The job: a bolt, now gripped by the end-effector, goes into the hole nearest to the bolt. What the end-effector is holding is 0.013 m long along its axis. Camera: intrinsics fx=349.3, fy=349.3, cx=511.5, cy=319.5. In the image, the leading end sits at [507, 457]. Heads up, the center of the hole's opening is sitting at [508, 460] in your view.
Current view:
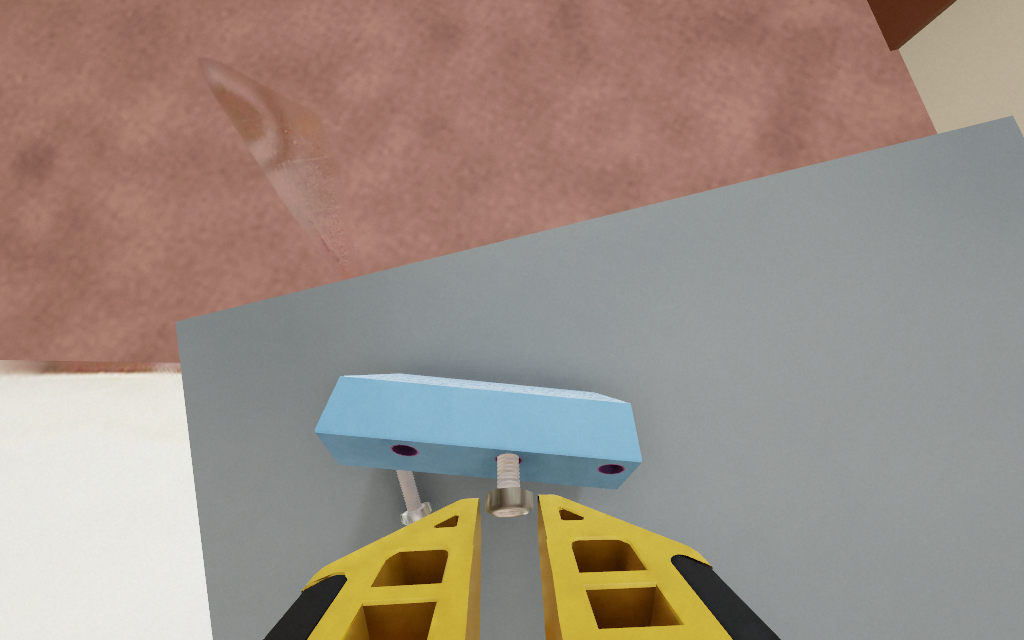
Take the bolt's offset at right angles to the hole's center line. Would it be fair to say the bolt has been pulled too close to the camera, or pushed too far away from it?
pulled

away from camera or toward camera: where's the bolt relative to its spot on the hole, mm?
toward camera, 2.5 mm

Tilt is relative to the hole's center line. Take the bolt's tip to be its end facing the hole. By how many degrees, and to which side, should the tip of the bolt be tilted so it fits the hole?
5.3° to the right

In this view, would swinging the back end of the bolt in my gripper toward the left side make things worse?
No

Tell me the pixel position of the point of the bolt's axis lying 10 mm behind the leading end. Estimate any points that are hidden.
[509, 498]

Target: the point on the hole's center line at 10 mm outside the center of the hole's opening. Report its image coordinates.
[505, 499]

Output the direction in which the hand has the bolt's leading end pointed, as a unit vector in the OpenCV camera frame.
[-0.03, -0.73, 0.68]

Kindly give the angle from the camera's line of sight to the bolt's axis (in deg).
68.6°

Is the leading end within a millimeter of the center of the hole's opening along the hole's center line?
yes

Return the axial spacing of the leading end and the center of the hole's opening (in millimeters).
0.4 mm

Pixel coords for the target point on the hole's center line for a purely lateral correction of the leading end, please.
[508, 461]

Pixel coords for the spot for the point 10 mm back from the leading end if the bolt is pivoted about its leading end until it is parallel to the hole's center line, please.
[505, 498]

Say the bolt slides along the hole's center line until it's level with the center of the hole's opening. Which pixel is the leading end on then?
[508, 456]
